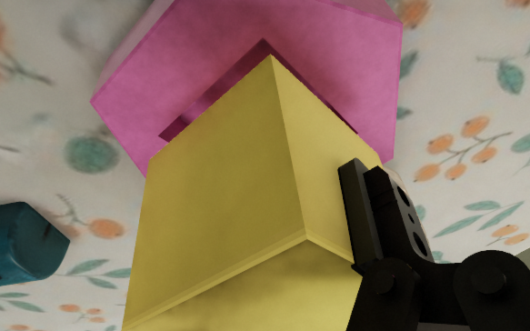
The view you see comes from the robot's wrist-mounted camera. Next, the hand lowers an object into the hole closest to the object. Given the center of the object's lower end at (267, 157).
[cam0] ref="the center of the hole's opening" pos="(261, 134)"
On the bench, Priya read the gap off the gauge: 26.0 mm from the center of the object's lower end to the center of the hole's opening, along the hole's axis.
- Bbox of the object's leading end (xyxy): [148, 52, 377, 219]
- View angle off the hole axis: 41°
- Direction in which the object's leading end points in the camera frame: [-0.10, -0.78, 0.62]
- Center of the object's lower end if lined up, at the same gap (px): (265, 172)
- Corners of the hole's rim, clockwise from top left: (157, 136), (263, 36), (358, 133), (259, 198)
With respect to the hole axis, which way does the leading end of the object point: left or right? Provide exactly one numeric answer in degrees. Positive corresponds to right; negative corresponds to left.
0
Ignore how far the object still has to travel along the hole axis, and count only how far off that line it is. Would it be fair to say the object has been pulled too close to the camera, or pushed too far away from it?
pulled
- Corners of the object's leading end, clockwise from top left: (148, 160), (272, 52), (377, 154), (264, 219)
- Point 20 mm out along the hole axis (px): (264, 162)
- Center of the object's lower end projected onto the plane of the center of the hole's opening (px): (262, 119)
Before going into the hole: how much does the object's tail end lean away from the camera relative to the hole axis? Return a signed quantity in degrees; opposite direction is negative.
3
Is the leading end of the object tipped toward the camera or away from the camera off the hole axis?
Toward
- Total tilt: 3°
